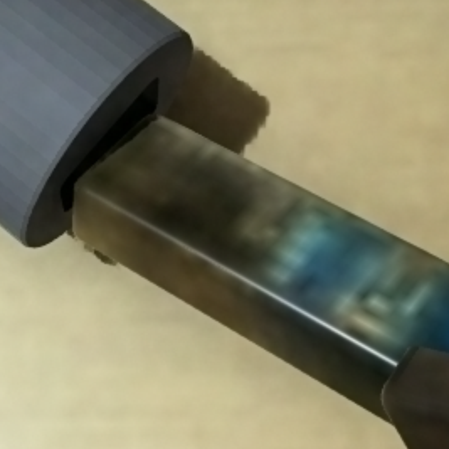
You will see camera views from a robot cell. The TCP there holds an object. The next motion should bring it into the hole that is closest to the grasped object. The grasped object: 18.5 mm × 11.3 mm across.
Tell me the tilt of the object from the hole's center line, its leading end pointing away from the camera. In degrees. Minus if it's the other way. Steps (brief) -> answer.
If it were straight, the object would be seen about 77° from end-on
It's seen about 67° from end-on
Its tail end leans 77 - 67 = 10° closer to the camera, so its leading end points farther from the camera
Final answer: +10
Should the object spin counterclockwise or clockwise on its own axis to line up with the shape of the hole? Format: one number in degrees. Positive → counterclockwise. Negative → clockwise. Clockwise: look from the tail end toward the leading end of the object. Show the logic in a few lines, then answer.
Across its leading end, its midline runs from (67, 210) to (148, 134)
Matched to the hole, that would run from (70, 225) to (146, 117)
So it's rolled about 23° clockwise
Final answer: +23
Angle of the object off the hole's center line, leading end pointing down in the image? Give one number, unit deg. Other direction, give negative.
+9
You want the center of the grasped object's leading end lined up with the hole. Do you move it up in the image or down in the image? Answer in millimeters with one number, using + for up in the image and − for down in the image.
+2.7
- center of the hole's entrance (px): (110, 146)
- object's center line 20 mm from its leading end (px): (234, 240)
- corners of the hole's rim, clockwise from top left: (159, 72), (157, 109), (65, 215), (58, 187)
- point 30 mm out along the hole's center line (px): (286, 284)
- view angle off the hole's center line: 77 degrees
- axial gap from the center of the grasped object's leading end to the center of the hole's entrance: 2.1 mm
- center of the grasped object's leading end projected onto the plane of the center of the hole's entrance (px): (97, 161)
